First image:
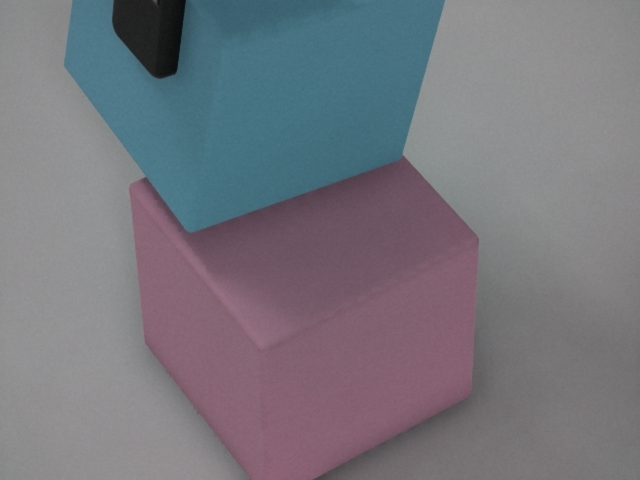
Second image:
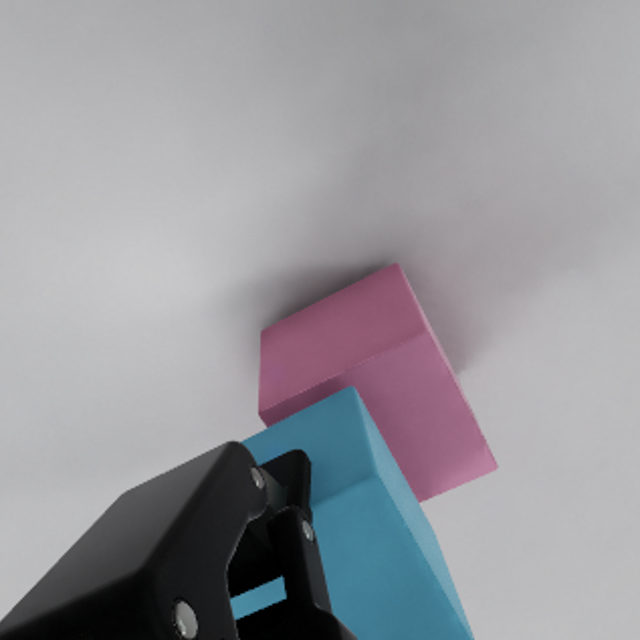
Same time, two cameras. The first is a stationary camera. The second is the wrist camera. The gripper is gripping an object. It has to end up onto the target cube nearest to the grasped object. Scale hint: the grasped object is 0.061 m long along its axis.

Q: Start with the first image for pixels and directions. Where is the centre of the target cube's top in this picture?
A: [302, 209]

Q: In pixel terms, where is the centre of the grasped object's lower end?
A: [231, 113]

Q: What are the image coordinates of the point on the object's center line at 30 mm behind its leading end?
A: [250, 21]

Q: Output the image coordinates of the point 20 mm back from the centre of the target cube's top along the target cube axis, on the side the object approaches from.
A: [300, 151]

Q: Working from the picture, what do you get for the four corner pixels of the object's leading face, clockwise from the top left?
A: [60, 65], [271, 1], [403, 161], [187, 236]

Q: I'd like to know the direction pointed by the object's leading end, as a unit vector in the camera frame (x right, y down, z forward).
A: [-0.17, 0.67, 0.72]

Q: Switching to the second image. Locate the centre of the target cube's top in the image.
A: [381, 443]

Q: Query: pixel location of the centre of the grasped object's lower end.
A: [313, 500]

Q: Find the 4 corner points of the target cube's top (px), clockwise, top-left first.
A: [255, 413], [428, 329], [501, 470], [341, 539]

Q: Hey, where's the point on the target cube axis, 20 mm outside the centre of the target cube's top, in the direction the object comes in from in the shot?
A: [390, 481]

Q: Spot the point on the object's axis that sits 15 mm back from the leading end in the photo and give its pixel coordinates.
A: [315, 525]

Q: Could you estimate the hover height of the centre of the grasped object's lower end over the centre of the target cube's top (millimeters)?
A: 10.3 mm

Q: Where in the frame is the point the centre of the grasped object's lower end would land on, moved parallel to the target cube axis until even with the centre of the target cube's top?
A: [311, 480]

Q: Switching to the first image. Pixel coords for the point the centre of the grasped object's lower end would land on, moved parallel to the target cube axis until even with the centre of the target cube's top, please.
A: [233, 143]

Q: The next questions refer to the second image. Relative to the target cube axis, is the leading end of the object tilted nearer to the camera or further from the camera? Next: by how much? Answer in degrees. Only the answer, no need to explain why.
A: Further, 11°

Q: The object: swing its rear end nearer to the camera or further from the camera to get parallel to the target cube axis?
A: Further

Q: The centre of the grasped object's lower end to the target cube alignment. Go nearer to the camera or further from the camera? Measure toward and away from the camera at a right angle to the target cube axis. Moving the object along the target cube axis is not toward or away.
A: Nearer

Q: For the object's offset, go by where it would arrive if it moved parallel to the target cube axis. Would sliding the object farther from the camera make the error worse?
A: Yes

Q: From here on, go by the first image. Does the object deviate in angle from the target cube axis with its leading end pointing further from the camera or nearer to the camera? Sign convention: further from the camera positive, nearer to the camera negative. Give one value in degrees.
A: -1

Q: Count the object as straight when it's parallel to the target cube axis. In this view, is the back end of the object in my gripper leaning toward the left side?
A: No

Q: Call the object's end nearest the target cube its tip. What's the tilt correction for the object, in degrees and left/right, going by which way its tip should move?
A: 11° right
